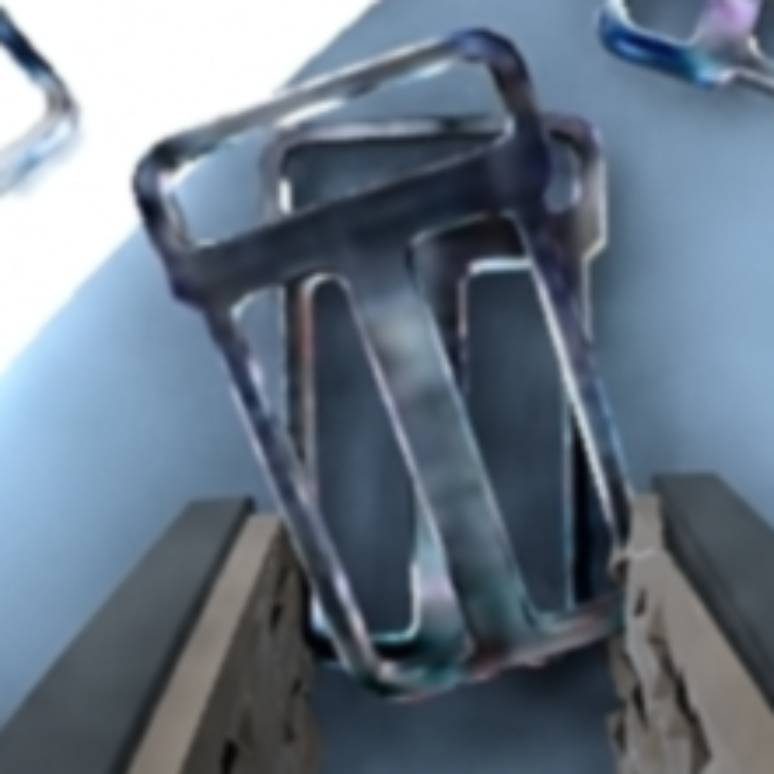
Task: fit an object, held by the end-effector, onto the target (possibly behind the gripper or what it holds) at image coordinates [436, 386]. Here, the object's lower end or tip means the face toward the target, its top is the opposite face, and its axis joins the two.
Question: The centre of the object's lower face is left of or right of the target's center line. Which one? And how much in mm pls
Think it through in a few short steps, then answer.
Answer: Lower end at (419, 380), target at (436, 386)
Gap along the axis ≈ 7.2 mm
Pushed straight on, it lands at (425, 388)
Its miss has a component of 11.1 px left
Scale that way ≈ 16.13 px/mm
Offset = 11.1 / 16.13 = 0.7 mm
Answer: left, 0.7 mm
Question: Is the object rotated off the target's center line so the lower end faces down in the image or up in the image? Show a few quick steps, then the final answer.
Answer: Lower end at (419, 380)
10 mm back along its center line: (416, 416)
If it were straight, that would be at (408, 364)
The difference has a component of 51.9 px down in the image
At about 20.29 px/mm, that's 51.9 / 20.29 = 2.6 mm
Its top leans asin(2.6 / 10) = 15° that way, so its lower end points up in the image
Answer: up
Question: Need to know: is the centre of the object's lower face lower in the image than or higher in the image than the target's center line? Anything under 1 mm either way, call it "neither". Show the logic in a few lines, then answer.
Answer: Lower end at (419, 380), target at (436, 386)
Gap along the axis ≈ 7.2 mm
Pushed straight on, it lands at (425, 388)
Its miss has a component of 2.3 px down in the image
Scale that way ≈ 15.82 px/mm
Offset = 2.3 / 15.82 = 0.1 mm
Answer: neither
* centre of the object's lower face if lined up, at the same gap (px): (431, 377)
